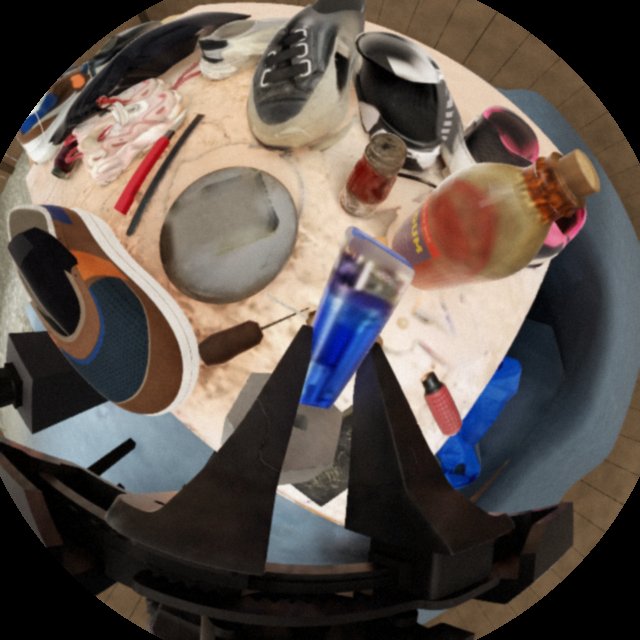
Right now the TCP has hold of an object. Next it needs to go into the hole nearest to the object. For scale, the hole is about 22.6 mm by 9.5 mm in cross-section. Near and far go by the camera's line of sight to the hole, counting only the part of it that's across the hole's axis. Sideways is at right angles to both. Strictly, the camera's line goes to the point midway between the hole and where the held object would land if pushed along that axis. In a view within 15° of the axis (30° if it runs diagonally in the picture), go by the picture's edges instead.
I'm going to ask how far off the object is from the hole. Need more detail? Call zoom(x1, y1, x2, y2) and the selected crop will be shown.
zoom(210, 250, 470, 510)
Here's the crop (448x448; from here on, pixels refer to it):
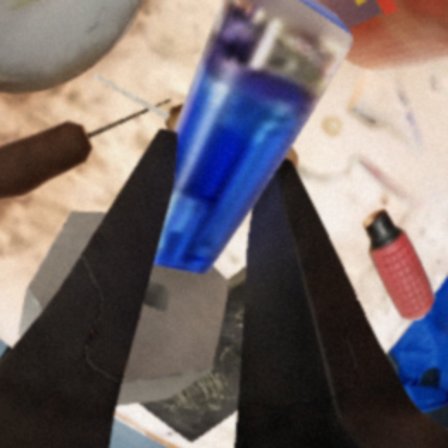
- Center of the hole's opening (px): (137, 287)
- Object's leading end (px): (170, 258)
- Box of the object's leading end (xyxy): [135, 239, 205, 276]
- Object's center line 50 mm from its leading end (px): (235, 129)
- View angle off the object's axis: 34°
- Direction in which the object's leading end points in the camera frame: [-0.29, 0.74, 0.61]
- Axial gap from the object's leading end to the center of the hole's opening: 22.9 mm
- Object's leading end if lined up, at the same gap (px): (161, 251)
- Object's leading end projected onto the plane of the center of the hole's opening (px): (145, 293)
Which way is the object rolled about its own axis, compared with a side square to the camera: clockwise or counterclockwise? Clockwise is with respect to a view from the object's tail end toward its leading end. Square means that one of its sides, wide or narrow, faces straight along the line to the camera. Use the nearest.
Counterclockwise
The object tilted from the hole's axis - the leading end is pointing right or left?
Right
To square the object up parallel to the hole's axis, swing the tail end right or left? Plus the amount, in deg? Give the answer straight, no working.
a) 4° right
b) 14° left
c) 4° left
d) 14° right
a
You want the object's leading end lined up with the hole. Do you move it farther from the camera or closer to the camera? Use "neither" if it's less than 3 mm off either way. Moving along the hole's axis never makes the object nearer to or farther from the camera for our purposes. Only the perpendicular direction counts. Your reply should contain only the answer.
neither
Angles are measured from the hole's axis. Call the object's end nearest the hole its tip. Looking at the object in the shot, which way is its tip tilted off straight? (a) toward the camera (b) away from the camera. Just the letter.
b
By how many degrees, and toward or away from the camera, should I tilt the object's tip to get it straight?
5 degrees, toward the camera.
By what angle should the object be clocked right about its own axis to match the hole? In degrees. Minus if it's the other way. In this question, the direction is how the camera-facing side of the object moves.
-11
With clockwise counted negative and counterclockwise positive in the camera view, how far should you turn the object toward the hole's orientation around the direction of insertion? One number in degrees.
-11°
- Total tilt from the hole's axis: 6°
